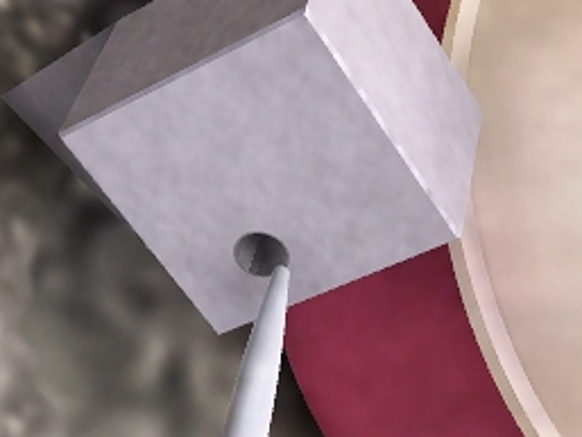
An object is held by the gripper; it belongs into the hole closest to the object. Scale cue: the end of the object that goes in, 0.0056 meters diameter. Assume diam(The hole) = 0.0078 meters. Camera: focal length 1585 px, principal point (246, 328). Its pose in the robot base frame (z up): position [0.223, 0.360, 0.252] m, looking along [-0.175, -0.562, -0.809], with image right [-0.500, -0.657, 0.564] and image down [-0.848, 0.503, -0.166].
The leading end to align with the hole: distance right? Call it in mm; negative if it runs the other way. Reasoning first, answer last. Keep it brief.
Leading end at (281, 272), hole at (261, 254)
Gap along the axis ≈ 2.9 mm
Pushed straight in, it lands at (284, 260)
Its miss has a component of 24.2 px right
Scale that way ≈ 6.75 px/mm
Offset = 24.2 / 6.75 = 3.6 mm
Answer: -3.6

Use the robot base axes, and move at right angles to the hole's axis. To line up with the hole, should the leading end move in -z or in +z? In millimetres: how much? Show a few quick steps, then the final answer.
Move right ≈ -3.6 mm, along [-0.73, -0.48, 0.49]
Move away from the camera ≈ 0.3 mm, along [-0.61, 0.13, -0.78]
z: -3.6 × 0.49 + 0.3 × -0.78 = -2.0 mm
Answer: -z, 2.0 mm

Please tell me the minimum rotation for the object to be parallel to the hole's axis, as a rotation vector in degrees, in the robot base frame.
[-2, 0, -2]

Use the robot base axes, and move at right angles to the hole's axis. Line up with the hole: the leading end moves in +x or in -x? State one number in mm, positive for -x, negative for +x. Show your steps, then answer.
Move right ≈ -3.6 mm, along [-0.73, -0.48, 0.49]
Move away from the camera ≈ 0.3 mm, along [-0.61, 0.13, -0.78]
x: -3.6 × -0.73 + 0.3 × -0.61 = 2.4 mm
Answer: -2.4

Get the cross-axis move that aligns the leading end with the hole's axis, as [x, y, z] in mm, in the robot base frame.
[2.4, 1.7, -2.0]

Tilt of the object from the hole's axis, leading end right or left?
Left

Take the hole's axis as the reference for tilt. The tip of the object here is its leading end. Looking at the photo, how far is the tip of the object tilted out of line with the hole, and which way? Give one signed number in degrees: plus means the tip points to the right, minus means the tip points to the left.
-3°

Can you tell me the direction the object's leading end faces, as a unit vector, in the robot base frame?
[0.34, -0.85, -0.41]

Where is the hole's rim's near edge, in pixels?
(267, 234)

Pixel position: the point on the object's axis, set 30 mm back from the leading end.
(250, 411)

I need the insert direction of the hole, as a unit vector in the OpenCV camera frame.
[0.20, -0.64, 0.75]

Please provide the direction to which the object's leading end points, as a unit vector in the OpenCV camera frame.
[0.15, -0.64, 0.75]
